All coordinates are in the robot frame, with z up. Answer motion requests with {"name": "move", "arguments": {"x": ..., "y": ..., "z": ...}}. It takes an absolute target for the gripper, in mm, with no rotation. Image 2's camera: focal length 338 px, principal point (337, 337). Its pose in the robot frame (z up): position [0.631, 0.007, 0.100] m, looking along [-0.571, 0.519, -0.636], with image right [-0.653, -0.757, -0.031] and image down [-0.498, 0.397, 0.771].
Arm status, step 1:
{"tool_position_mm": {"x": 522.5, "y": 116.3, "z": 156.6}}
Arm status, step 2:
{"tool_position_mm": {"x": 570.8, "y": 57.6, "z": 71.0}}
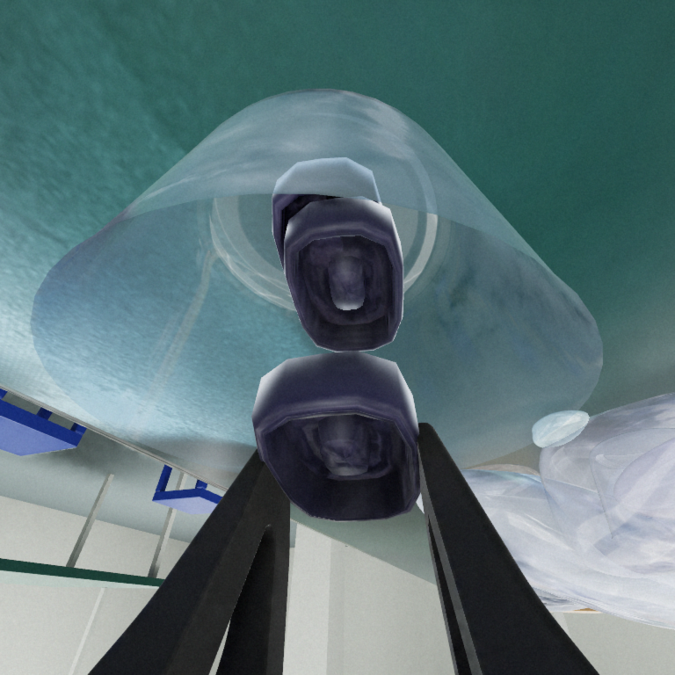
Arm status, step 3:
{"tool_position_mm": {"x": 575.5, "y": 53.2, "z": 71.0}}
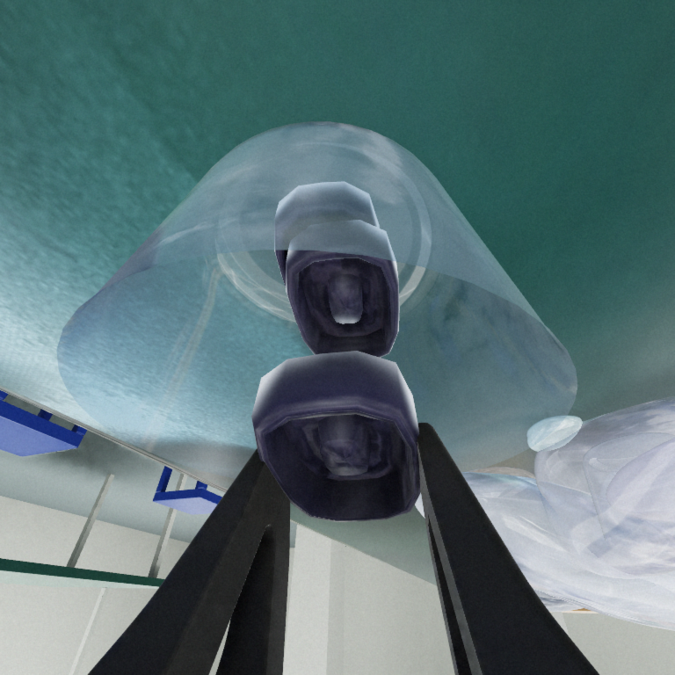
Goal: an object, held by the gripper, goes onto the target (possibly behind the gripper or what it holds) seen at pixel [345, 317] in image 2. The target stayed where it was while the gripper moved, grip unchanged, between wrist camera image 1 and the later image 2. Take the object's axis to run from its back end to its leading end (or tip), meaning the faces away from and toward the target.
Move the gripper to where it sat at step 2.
{"name": "move", "arguments": {"x": 570.8, "y": 57.6, "z": 71.0}}

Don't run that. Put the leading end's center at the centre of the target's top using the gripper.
{"name": "move", "arguments": {"x": 576.1, "y": 53.3, "z": 37.4}}

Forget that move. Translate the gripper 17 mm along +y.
{"name": "move", "arguments": {"x": 575.5, "y": 70.2, "z": 71.0}}
